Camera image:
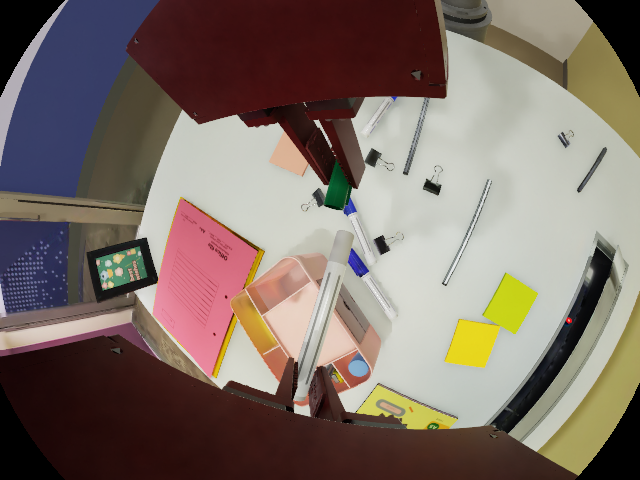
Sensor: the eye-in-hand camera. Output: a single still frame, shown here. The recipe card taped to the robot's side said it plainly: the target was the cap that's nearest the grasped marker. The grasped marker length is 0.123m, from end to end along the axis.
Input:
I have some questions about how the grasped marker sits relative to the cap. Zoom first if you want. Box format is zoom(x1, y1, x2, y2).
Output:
zoom(280, 190, 400, 310)
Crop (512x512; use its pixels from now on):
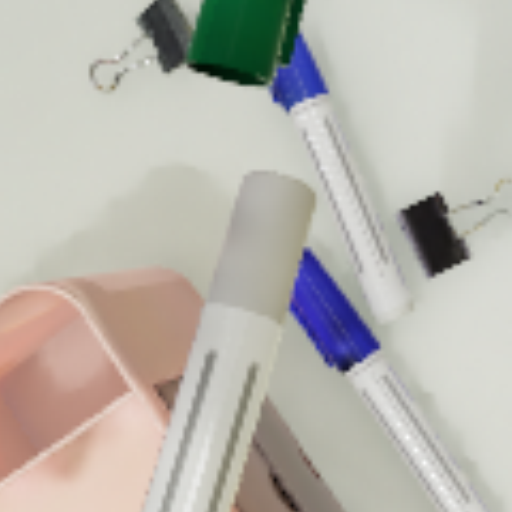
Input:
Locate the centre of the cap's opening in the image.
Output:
(228, 75)
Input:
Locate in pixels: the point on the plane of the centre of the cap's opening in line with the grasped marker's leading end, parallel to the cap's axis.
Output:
(304, 88)
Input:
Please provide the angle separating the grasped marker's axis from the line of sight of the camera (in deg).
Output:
71
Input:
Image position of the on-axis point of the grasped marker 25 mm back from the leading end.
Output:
(241, 324)
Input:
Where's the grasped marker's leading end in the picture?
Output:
(280, 185)
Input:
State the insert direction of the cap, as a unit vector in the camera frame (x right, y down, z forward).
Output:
[0.24, -0.97, 0.02]
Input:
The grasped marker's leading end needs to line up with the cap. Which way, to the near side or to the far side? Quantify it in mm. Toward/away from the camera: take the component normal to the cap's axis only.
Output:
Hard to tell from this view: somewhere between 2.0 mm to the far side and 21.0 mm to the far side. I'd look again from closer, or from another side.
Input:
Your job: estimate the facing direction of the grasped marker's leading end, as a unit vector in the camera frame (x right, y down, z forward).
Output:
[0.29, -0.92, 0.28]
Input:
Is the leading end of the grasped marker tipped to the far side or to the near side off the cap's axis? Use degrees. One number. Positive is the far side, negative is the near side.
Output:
15
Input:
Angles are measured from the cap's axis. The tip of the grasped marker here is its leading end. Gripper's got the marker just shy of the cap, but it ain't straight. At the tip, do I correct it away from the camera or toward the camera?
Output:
Toward
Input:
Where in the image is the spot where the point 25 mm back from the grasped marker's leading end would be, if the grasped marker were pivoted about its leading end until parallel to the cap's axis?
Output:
(245, 327)
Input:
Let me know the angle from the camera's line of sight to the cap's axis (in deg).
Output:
81
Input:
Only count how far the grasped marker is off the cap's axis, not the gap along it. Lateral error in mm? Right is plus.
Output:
13.4 mm
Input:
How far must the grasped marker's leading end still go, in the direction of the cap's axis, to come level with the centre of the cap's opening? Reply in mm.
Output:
17.3 mm
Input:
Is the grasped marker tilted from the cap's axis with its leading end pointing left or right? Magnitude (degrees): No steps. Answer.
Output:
2° right
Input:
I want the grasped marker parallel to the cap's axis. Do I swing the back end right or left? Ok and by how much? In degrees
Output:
2° right
